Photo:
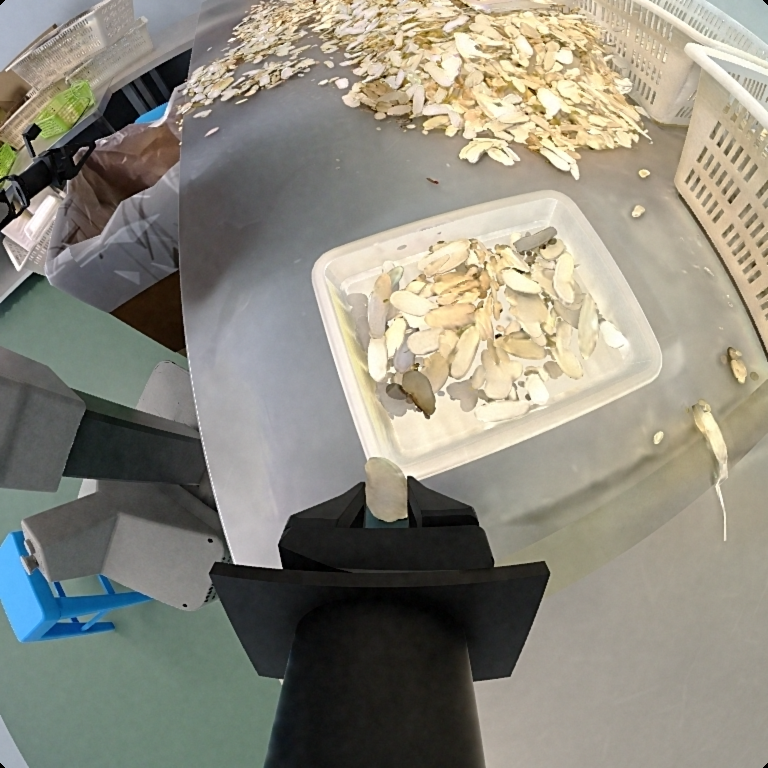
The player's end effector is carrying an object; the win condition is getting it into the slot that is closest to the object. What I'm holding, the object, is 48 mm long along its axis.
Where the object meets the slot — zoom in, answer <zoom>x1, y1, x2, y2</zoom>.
<zoom>330, 400, 480, 550</zoom>
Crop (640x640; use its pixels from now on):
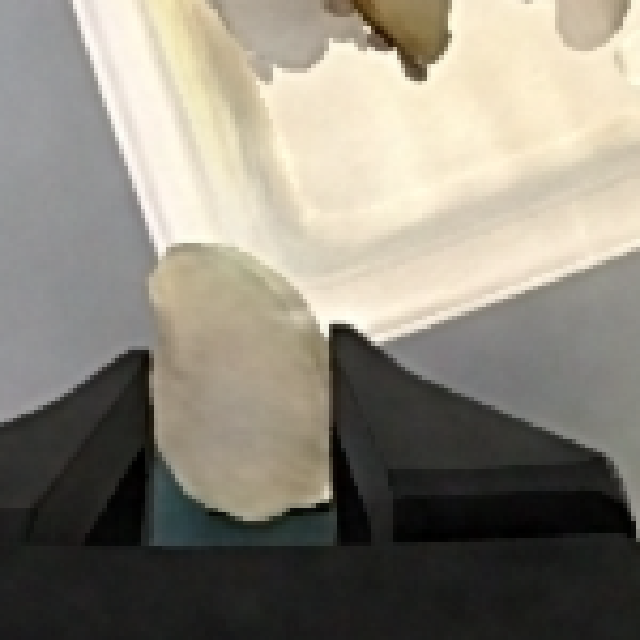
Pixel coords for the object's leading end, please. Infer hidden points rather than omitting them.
(265, 516)
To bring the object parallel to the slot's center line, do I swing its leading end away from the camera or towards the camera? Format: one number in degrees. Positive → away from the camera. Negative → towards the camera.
-12
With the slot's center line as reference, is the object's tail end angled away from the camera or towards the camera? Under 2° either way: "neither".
Towards
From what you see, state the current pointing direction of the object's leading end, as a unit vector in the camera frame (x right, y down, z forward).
[0.15, 0.89, 0.43]
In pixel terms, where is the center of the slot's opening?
(304, 505)
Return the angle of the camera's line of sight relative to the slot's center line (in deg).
56
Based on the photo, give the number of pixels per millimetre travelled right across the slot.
7.3
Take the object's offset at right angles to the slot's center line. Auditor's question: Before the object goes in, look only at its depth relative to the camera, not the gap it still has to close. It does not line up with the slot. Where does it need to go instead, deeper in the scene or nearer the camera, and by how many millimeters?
Deeper in the scene, 2 mm
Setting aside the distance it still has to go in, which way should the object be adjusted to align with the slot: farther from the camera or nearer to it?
Farther
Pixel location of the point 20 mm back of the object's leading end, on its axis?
(244, 411)
